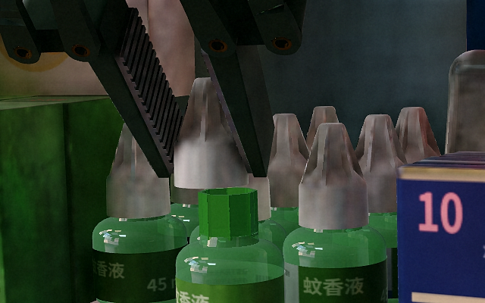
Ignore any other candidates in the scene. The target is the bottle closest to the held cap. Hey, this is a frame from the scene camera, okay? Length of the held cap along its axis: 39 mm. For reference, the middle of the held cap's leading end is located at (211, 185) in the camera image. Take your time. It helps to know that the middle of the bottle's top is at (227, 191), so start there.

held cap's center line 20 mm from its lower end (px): (209, 130)
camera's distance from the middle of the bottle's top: 41.7 cm
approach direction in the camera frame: [0.03, 0.99, 0.10]
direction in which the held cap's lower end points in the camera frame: [0.03, 1.00, 0.08]
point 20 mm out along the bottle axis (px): (225, 136)
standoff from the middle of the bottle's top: 2.6 mm
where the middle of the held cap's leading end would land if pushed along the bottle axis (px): (211, 192)
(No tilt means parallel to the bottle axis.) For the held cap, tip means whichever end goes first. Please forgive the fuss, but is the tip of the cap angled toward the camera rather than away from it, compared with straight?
Yes
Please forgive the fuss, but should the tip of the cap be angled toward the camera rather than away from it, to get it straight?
No
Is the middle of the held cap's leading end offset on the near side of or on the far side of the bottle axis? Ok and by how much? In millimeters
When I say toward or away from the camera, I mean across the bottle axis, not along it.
Can't tell exactly from this view: probably between 9.0 mm to the near side and 3.0 mm to the far side. A closer look or another angle would help.
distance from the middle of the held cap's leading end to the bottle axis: 6.1 mm
